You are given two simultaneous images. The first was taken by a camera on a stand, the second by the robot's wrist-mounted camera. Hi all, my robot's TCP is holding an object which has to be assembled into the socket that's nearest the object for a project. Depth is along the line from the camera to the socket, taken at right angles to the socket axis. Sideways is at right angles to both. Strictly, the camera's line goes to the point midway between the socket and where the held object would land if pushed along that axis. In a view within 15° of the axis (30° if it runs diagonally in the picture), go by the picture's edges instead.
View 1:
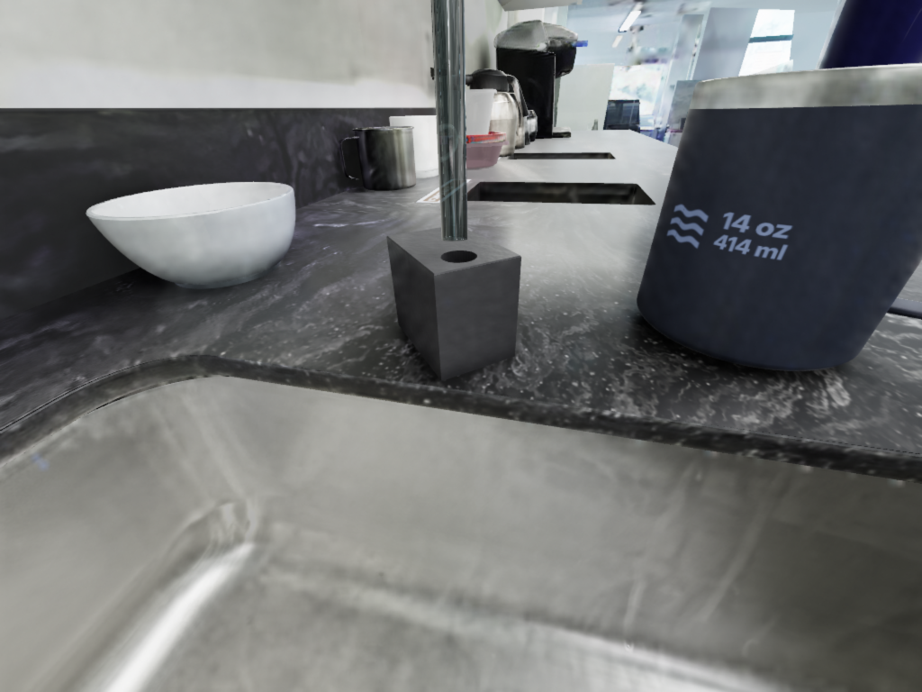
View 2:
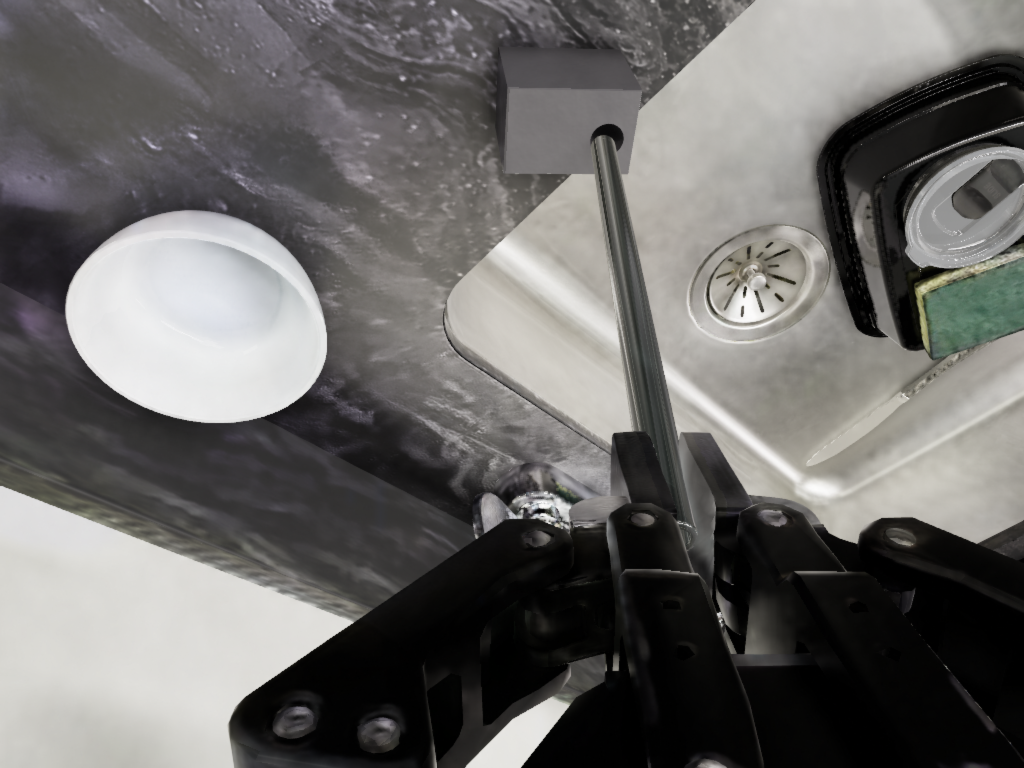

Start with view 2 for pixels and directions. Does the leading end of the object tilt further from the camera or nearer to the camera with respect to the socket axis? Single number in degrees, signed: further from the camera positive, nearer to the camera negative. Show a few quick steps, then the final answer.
If it were straight, the object would be seen about 28° from end-on
It's seen about 22° from end-on
Its rear end leans 28 - 22 = 6° nearer to the camera, so its leading end points further from the camera
Final answer: 6

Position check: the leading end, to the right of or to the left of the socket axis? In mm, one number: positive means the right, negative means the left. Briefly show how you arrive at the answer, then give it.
Leading end at (603, 147), socket at (606, 140)
Gap along the axis ≈ 6.1 mm
Pushed straight in, it lands at (600, 140)
Its miss has a component of 6.2 px to the left
Scale that way ≈ 2.43 px/mm
Offset = 6.2 / 2.43 = 2.6 mm
Final answer: -2.6

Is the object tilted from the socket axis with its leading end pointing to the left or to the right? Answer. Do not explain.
Right
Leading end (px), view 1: (454, 239)
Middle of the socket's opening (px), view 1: (458, 256)
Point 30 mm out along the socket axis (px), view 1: (456, 172)
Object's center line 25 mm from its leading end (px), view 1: (452, 167)
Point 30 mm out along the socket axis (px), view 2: (620, 173)
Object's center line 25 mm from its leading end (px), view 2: (607, 171)
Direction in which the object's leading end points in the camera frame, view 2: [0.03, -0.62, 0.79]
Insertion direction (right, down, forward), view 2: [-0.09, -0.67, 0.74]
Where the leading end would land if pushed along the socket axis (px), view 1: (455, 254)

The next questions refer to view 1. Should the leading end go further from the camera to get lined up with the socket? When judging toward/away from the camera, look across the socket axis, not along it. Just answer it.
No

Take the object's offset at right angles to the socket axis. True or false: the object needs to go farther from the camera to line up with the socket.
False

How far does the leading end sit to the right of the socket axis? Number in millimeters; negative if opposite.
-1.4
